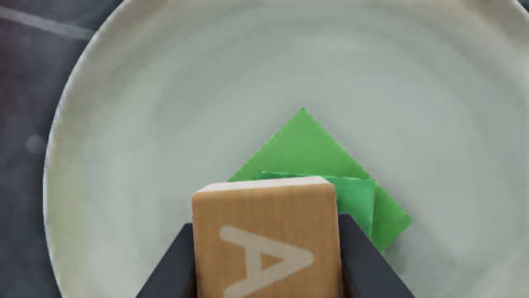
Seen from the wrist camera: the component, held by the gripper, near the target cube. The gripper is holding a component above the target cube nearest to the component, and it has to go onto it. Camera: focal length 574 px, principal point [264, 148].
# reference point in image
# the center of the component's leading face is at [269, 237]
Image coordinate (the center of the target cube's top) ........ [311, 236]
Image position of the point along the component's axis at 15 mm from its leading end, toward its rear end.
[268, 248]

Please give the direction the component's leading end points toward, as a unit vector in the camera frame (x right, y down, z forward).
[0.02, 0.00, 1.00]

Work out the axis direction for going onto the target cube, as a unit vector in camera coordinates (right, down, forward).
[0.03, 0.02, 1.00]

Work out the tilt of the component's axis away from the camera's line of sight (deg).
9

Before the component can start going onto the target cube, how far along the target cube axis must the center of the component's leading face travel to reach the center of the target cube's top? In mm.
Can't tell exactly when looking along the axis: probably 0 to 13 mm. A side view would settle it.

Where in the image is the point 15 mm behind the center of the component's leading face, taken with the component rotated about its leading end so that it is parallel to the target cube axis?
[268, 247]

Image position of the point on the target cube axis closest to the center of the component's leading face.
[313, 238]

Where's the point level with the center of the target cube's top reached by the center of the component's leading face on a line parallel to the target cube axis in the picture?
[269, 234]

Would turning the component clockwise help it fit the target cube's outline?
Yes.

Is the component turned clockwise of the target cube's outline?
No.

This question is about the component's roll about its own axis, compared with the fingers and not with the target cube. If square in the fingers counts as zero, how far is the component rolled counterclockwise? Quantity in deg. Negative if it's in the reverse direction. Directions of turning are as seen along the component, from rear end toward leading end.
1

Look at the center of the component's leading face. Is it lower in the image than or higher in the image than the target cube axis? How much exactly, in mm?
0.3 mm higher
